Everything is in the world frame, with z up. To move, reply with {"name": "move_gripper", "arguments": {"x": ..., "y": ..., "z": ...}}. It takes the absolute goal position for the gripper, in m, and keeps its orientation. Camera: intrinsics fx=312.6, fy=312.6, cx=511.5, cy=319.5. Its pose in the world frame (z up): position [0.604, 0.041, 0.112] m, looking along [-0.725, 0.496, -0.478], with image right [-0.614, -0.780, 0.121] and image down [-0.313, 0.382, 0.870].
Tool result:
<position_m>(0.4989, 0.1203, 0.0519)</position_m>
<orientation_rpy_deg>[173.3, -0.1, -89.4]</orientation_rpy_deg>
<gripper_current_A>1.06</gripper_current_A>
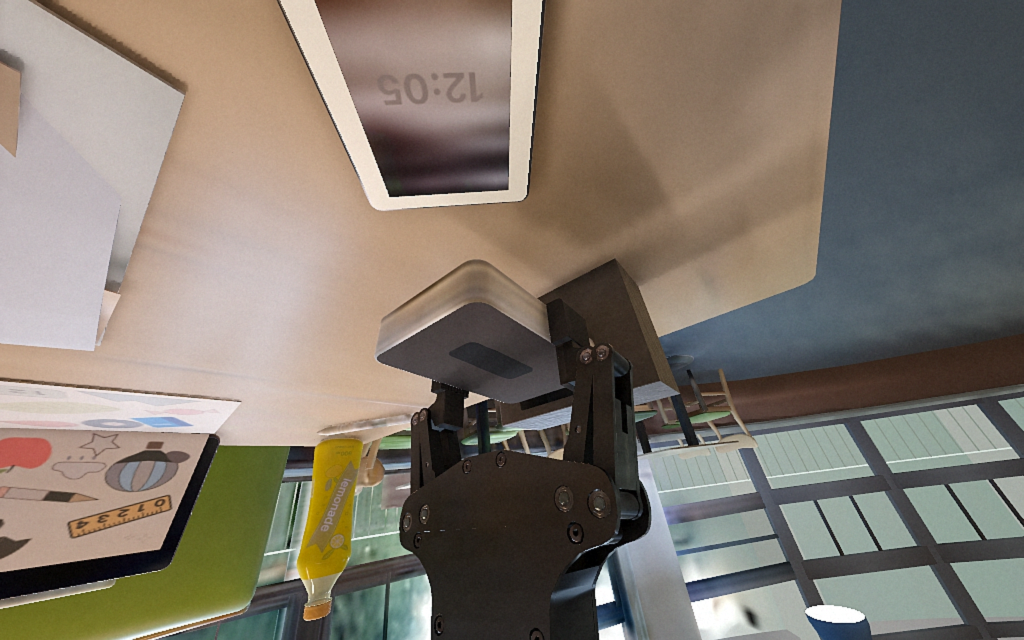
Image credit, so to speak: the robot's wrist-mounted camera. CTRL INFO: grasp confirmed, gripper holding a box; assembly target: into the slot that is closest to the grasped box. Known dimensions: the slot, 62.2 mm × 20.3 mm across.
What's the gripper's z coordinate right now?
0.0519

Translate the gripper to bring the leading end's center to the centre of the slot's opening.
{"name": "move_gripper", "arguments": {"x": 0.4879, "y": 0.1203, "z": 0.0519}}
